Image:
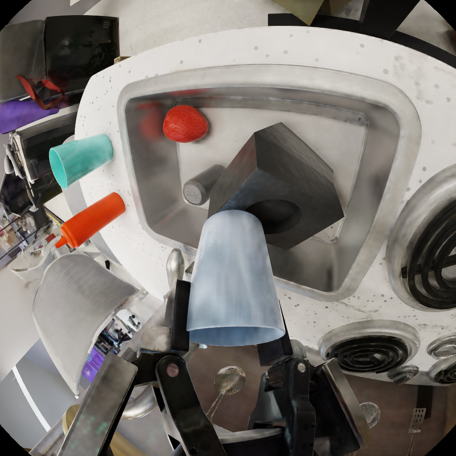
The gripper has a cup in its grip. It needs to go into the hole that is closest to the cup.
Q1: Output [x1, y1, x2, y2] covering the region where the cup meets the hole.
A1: [100, 120, 330, 350]
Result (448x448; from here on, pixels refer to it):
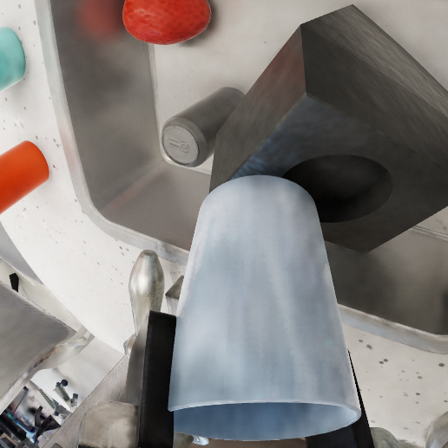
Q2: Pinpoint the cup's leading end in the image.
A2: (258, 216)
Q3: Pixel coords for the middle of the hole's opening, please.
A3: (335, 192)
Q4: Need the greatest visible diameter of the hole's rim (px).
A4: 117 px
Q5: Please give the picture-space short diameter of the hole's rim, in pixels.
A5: 68 px
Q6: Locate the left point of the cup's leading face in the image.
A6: (199, 220)
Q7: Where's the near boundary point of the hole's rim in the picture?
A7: (338, 154)
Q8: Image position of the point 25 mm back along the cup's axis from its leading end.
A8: (260, 282)
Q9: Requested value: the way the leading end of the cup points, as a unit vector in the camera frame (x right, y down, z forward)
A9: [-0.01, -0.74, 0.67]
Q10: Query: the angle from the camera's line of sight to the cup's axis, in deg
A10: 49 degrees
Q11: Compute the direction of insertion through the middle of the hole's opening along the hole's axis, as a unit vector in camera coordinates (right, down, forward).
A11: [0.05, -0.85, 0.53]
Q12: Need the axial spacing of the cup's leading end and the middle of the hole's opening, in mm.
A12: 13.1 mm
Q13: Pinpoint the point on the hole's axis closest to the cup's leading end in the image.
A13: (337, 225)
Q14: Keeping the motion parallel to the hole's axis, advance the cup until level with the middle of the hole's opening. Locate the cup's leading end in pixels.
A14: (259, 183)
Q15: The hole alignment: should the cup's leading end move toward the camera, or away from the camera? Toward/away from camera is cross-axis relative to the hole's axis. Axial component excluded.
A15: away
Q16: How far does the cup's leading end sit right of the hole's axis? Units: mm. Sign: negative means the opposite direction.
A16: -25.9
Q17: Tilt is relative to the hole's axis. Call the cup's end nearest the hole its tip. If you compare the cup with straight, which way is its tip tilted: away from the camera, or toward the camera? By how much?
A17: Away from the camera, 10 degrees
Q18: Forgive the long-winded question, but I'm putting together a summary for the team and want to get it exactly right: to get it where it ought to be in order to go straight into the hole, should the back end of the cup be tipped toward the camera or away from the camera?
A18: Away
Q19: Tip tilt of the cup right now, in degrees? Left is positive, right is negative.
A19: +5°
